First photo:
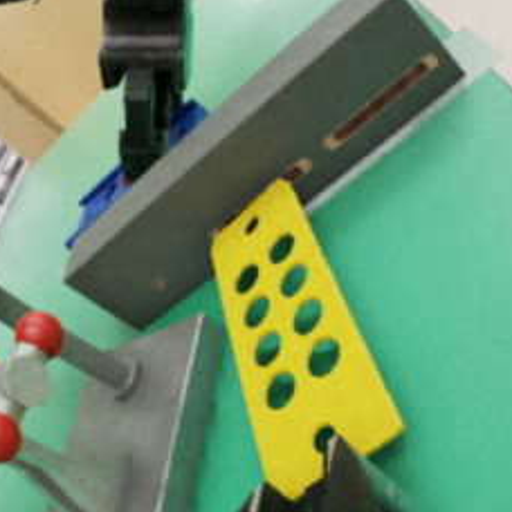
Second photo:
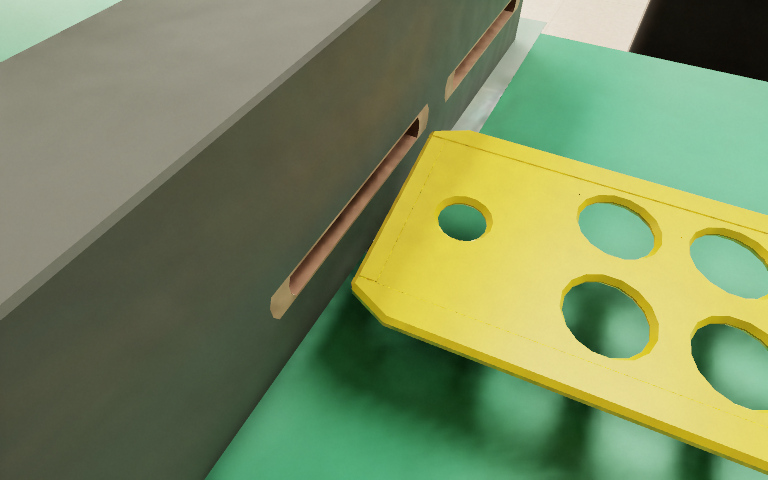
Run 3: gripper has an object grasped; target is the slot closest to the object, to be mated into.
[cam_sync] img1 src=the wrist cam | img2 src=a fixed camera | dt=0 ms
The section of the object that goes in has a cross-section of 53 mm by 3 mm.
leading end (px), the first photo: (247,210)
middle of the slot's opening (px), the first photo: (259,201)
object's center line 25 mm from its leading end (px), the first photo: (256,240)
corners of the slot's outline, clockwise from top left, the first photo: (216,229), (296,164), (305,171), (224,236)
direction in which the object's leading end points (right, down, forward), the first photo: [-0.27, -0.43, 0.86]
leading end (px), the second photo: (395,200)
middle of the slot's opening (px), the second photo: (364,195)
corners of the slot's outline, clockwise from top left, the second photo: (419,115), (418,135), (293,299), (287,280)
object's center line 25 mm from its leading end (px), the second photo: (517,240)
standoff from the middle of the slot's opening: 9.6 mm
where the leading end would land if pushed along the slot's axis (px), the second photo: (354,184)
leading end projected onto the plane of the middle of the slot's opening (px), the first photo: (246,198)
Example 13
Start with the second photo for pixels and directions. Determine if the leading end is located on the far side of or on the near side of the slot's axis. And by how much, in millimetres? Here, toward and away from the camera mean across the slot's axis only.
6.9 mm to the near side
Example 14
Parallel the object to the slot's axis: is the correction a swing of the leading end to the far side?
yes
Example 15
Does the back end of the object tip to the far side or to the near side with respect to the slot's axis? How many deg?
7° to the far side
